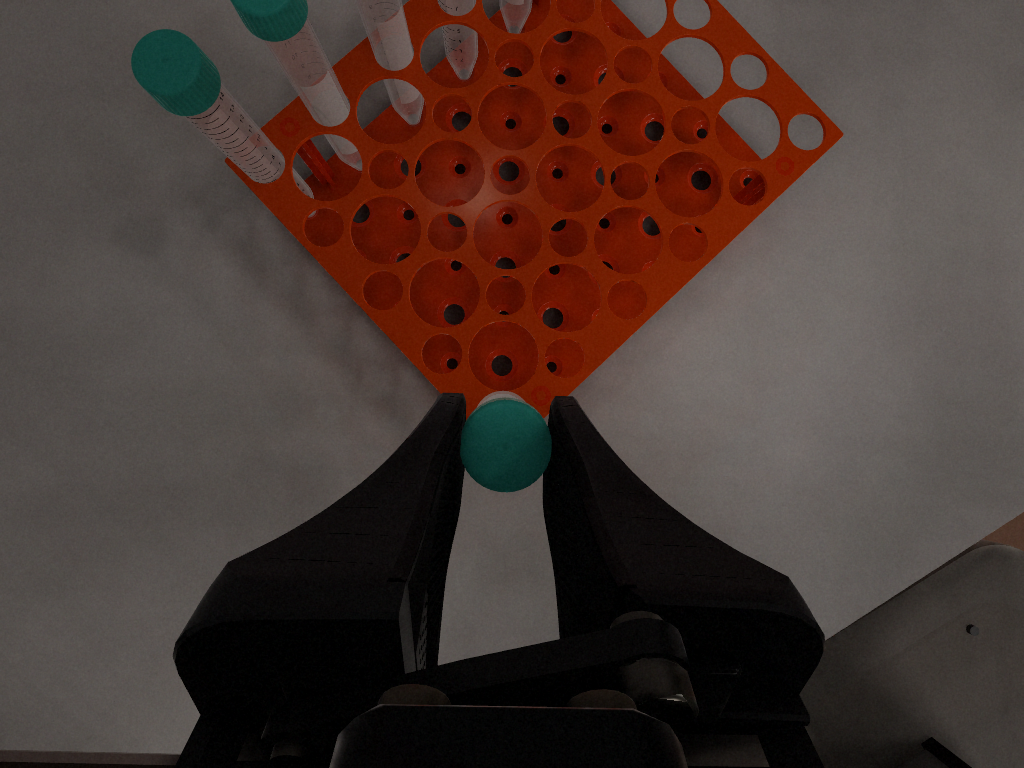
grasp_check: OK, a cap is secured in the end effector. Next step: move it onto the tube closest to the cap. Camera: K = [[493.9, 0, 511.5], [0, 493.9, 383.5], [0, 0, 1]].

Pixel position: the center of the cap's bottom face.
x=505, y=442
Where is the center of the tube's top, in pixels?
x=502, y=419
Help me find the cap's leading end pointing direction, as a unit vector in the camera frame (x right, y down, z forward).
[-0.02, 0.03, 1.00]
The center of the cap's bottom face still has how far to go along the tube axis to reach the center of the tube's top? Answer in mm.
Can't tell exactly when looking along the axis: roughly 17 to 33 mm. A look from the side would help.
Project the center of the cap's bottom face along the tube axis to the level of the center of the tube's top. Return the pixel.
x=503, y=435
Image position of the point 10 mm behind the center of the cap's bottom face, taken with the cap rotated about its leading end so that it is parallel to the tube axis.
x=506, y=445
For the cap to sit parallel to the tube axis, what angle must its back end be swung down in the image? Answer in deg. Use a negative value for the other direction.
-1
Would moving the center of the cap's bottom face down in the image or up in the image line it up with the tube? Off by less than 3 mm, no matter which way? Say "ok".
up
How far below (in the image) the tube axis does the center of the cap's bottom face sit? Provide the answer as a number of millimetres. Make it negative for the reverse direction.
5
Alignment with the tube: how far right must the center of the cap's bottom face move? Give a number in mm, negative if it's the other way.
0
